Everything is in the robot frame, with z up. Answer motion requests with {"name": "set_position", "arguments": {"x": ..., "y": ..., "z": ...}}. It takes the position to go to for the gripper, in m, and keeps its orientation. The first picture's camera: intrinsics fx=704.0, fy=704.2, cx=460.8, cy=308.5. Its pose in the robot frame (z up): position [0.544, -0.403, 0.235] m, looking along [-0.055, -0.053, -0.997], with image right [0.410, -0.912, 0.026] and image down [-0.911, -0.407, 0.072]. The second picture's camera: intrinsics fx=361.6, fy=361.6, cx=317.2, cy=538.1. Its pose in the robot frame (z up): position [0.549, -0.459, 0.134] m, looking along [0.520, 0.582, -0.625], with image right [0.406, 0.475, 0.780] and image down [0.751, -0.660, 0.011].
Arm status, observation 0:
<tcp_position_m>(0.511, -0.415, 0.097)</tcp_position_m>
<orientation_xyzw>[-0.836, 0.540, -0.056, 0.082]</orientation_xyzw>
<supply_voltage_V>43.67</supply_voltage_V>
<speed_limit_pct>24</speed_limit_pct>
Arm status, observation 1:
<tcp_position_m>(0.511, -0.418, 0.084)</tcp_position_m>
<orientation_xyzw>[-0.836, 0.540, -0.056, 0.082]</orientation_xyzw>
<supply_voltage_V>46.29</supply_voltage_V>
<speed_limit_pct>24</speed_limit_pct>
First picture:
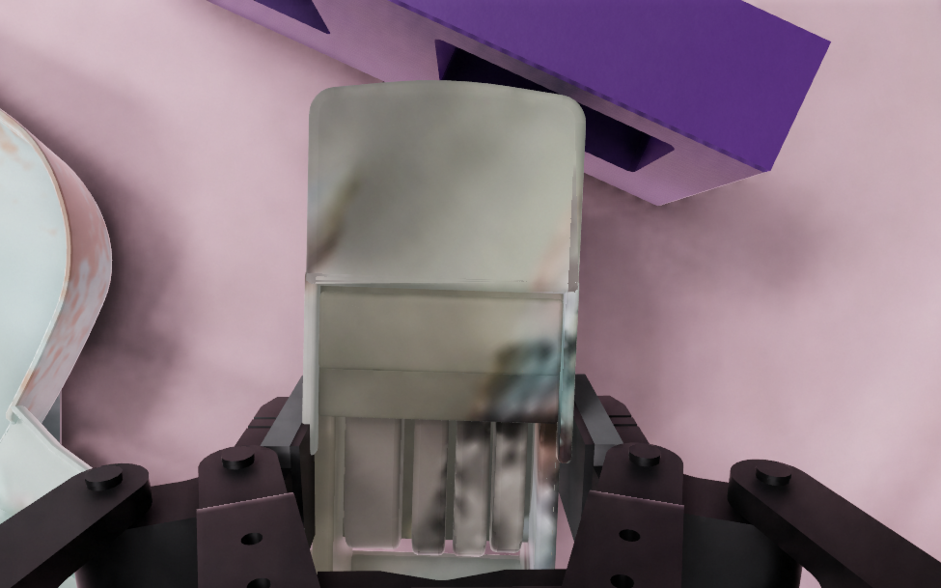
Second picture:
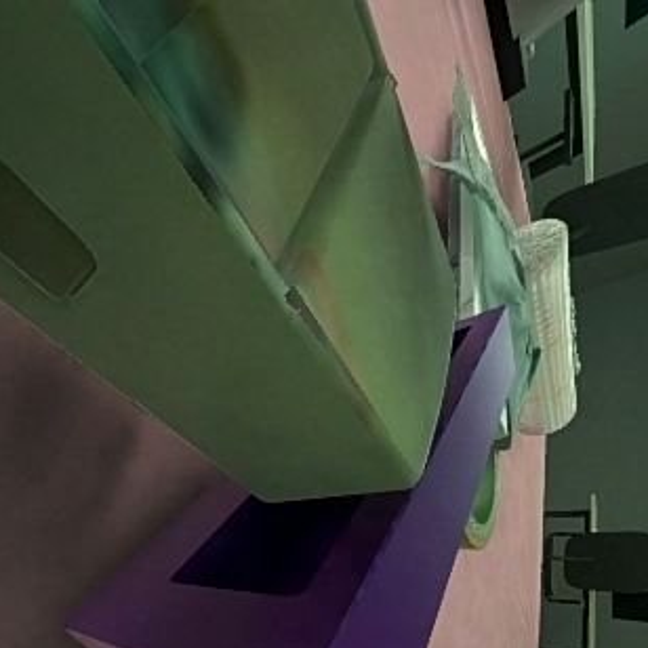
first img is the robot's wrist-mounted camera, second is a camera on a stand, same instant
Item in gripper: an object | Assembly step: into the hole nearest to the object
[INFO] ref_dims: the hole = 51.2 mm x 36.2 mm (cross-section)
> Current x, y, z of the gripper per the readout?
(0.511, -0.418, 0.084)

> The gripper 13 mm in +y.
{"name": "set_position", "arguments": {"x": 0.511, "y": -0.405, "z": 0.084}}

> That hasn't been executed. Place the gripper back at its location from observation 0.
{"name": "set_position", "arguments": {"x": 0.511, "y": -0.415, "z": 0.097}}
